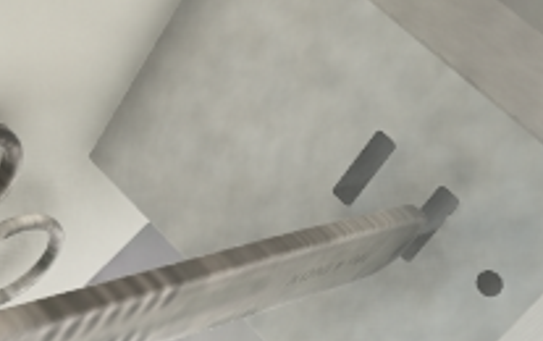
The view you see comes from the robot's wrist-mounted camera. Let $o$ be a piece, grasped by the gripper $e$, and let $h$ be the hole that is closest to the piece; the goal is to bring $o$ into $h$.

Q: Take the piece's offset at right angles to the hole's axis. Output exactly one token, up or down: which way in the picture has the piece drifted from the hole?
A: down
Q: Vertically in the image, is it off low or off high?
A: Low
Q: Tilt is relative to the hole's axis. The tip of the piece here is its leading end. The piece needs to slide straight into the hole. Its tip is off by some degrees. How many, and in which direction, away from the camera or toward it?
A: 5 degrees, away from the camera.
